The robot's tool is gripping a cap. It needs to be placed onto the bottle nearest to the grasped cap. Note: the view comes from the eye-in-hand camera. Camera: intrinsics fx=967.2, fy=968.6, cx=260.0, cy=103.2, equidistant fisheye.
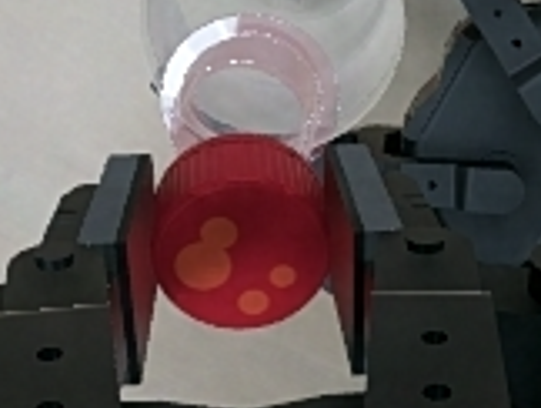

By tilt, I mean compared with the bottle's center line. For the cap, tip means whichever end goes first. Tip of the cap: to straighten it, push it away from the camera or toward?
Away
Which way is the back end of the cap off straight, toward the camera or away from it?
Away from the camera, by 3°.
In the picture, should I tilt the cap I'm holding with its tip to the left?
No
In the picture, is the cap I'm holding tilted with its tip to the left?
Yes
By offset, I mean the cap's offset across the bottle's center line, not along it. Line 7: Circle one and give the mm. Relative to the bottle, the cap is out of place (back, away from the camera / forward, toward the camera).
Back, away from the camera, 13 mm
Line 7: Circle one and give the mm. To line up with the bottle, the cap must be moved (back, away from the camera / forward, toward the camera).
Forward, toward the camera, 13 mm
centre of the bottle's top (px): (241, 130)
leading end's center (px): (239, 210)
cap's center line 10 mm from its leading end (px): (241, 241)
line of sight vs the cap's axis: 30 degrees
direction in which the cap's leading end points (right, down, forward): [-0.05, -0.40, 0.91]
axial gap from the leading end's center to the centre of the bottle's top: 3 mm
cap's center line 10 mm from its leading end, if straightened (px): (234, 236)
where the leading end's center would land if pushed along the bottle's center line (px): (241, 202)
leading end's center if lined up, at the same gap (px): (239, 137)
